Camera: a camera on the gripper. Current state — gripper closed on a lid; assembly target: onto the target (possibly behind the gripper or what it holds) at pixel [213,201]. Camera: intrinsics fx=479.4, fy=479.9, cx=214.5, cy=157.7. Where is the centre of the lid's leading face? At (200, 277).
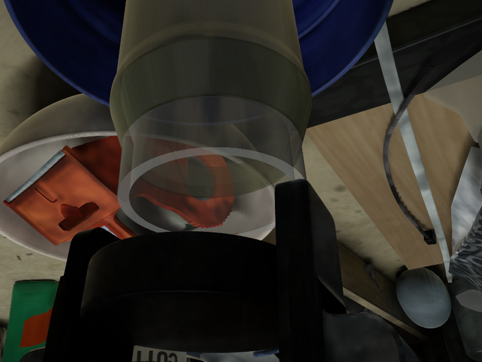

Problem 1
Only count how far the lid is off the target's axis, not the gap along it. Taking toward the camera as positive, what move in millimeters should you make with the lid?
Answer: 16.0 mm

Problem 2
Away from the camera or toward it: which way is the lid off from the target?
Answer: away

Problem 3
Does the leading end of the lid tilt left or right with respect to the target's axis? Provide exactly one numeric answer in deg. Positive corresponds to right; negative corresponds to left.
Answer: 3.1

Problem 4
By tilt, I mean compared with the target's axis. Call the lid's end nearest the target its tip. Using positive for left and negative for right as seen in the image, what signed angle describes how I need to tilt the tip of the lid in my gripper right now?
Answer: 3.1°

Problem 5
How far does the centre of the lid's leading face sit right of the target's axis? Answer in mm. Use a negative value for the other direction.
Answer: -3.1

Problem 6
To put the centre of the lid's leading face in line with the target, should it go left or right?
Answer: Right

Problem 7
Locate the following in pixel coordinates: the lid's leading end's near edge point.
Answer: (197, 230)

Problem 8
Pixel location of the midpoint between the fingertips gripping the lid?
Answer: (197, 212)

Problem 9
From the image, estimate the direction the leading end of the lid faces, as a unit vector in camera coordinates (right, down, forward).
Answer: [0.03, -0.83, 0.55]

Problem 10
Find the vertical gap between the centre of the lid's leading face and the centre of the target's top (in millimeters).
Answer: 10.9 mm

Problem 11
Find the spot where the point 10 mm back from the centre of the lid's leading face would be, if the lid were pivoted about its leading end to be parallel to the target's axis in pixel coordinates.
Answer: (200, 322)

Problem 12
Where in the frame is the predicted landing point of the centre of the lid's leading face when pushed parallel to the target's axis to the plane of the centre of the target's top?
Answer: (199, 233)
